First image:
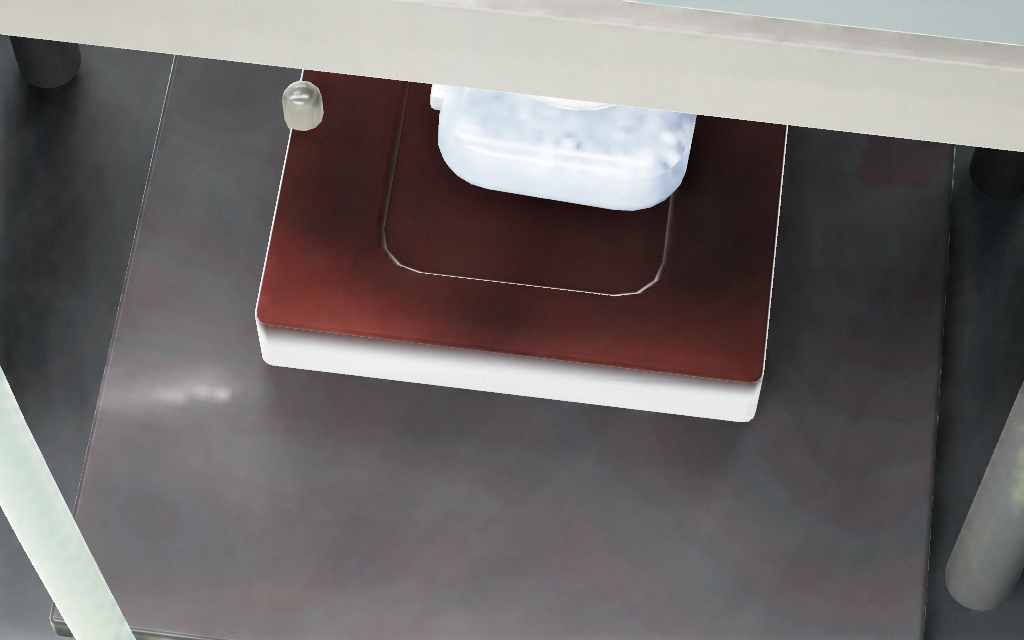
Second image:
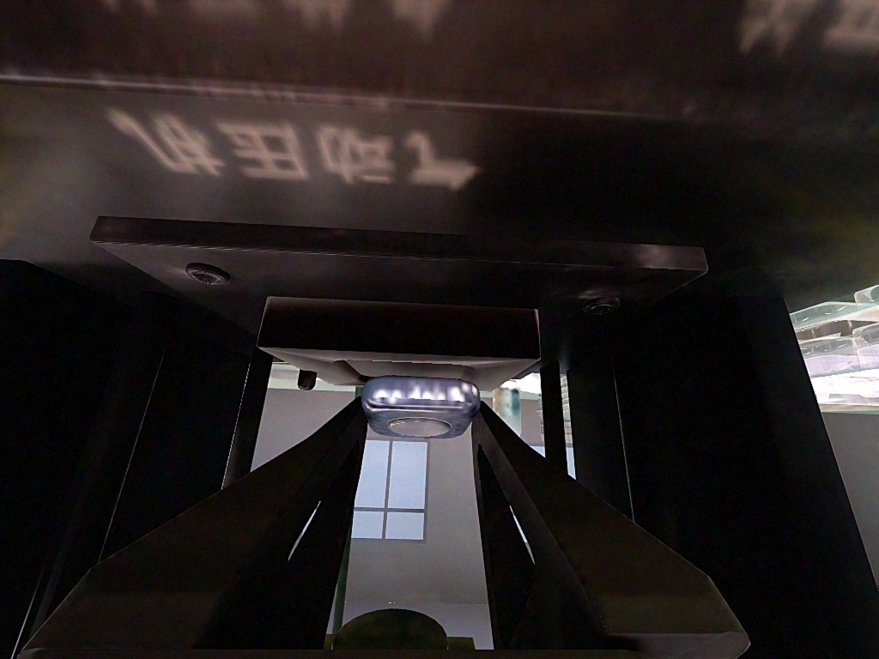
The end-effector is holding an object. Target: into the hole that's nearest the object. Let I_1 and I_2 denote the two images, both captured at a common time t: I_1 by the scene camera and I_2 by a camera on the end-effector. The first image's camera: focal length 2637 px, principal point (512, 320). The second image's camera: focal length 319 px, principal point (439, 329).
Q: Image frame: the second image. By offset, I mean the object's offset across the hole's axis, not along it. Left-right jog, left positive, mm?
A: 5.4 mm
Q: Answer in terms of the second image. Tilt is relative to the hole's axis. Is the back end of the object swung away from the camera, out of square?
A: No
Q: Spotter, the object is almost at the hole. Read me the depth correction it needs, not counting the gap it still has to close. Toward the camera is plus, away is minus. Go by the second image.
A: -3.1 mm
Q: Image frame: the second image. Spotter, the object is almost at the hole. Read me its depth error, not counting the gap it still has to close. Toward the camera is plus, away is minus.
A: +3.1 mm
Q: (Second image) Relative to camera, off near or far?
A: Near
